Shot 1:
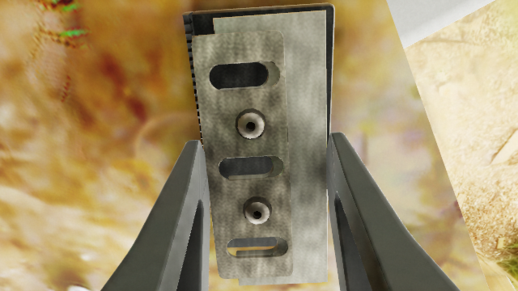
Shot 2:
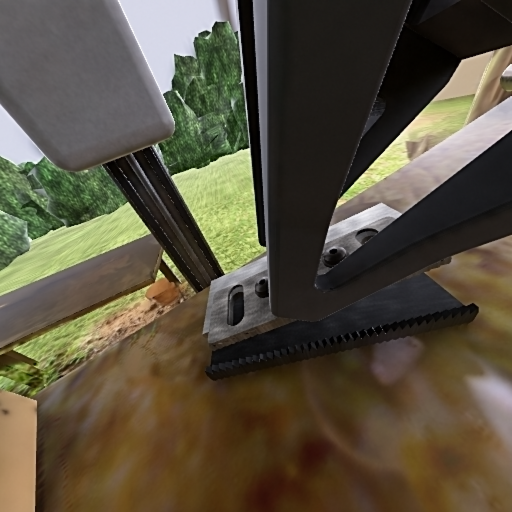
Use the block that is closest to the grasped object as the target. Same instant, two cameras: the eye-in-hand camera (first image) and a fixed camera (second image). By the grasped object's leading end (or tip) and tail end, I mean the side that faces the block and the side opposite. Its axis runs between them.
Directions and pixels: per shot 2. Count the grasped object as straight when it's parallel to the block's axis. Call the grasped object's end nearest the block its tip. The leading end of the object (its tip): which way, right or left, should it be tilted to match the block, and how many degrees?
Left, 10°
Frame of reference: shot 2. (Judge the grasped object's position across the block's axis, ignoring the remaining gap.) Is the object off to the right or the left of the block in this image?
The left
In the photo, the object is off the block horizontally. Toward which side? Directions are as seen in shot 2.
The left side
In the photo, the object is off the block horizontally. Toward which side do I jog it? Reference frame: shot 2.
The right side
